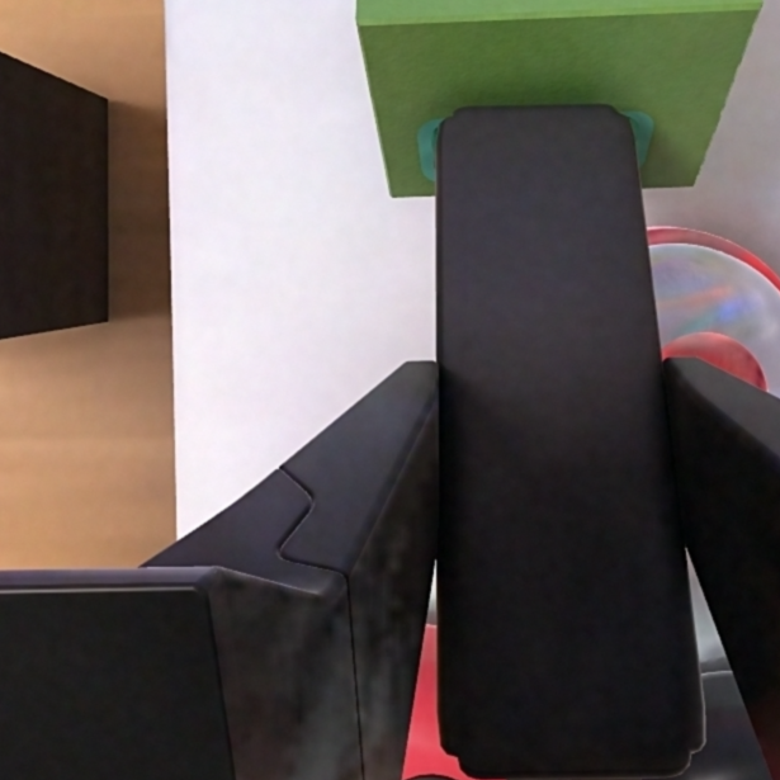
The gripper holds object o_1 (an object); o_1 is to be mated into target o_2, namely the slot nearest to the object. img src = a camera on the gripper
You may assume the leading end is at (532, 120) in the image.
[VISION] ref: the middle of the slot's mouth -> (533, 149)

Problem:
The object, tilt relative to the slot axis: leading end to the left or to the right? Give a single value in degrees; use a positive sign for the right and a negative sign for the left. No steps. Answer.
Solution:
+1
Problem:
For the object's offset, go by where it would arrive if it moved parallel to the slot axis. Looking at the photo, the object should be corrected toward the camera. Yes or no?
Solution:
No
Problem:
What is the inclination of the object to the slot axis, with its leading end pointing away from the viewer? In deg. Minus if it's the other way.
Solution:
-1
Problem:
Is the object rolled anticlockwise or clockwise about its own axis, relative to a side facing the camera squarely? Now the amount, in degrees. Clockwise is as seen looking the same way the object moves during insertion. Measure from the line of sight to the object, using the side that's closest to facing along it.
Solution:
clockwise, 5°
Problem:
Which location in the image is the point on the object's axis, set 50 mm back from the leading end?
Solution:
(552, 462)
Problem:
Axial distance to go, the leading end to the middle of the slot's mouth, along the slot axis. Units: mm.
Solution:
1.6 mm
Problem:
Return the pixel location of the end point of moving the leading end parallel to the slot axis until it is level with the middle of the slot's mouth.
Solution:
(531, 111)
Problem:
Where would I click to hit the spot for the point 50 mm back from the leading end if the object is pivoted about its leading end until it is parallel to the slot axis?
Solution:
(556, 460)
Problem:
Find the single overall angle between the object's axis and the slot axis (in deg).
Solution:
1°
